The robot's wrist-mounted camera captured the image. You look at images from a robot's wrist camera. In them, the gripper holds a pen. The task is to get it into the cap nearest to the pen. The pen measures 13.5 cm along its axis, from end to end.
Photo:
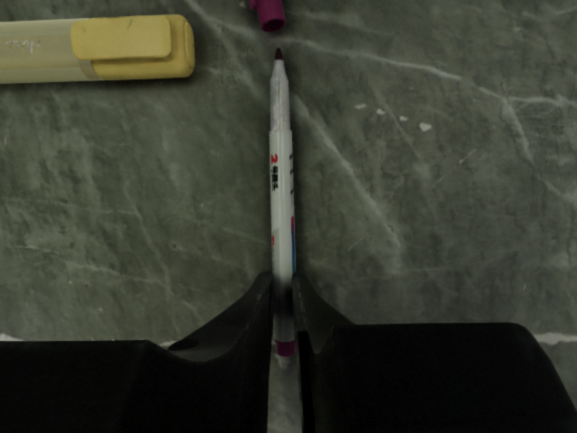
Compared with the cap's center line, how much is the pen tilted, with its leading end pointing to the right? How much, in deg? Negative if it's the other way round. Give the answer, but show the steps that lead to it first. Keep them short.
Leading end at [278, 47]
50 mm back along its center line: [281, 165]
If it were straight, that would be at [304, 163]
The difference has a component of 22.4 px to the left
At about 2.26 px/mm, that's 22.4 / 2.26 = 9.9 mm
Its rear end leans asin(9.9 / 50) = 11° that way, so its leading end points to the right
Final answer: 11
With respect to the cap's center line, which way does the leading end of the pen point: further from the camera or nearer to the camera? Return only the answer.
further
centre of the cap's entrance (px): [273, 25]
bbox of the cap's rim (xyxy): [262, 19, 284, 31]
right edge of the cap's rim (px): [284, 22]
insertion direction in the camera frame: [-0.22, -0.97, -0.11]
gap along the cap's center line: 8.4 mm
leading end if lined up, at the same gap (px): [278, 46]
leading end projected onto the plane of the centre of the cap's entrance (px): [273, 27]
